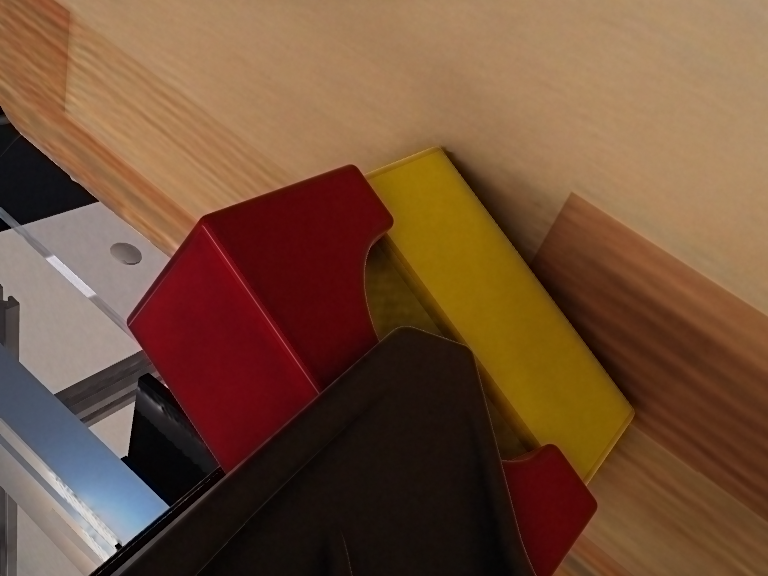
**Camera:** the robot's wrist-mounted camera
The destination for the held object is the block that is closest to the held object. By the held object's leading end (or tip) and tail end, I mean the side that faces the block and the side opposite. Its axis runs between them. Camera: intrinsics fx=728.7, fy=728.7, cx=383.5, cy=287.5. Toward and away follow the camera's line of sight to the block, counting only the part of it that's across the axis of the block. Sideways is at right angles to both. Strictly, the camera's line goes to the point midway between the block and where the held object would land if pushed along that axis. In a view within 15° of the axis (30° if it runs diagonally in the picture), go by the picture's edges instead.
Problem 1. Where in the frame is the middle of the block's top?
[401, 376]
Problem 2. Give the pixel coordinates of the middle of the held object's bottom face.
[417, 367]
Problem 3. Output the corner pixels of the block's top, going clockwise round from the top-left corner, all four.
[340, 179], [578, 506], [455, 550], [257, 269]
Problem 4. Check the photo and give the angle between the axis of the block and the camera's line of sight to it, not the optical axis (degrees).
46
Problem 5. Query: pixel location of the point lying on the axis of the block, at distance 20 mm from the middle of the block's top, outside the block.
[323, 437]
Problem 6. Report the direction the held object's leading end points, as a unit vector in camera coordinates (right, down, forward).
[0.60, -0.35, 0.73]
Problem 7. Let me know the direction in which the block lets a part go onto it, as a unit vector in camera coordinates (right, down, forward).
[0.58, -0.35, 0.73]
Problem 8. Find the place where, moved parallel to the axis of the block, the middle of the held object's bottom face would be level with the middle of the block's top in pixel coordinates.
[422, 363]
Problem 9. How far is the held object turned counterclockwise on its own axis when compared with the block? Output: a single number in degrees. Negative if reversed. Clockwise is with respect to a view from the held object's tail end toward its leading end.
0
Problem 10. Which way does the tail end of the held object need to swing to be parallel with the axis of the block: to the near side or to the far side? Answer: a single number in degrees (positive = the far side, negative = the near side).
-1
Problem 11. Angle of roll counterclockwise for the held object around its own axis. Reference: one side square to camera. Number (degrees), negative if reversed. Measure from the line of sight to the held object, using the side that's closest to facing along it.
-3
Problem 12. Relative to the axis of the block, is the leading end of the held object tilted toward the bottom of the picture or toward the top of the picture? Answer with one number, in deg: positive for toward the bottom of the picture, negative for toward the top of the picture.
1
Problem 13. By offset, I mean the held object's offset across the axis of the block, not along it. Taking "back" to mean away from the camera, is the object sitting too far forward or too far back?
too far forward
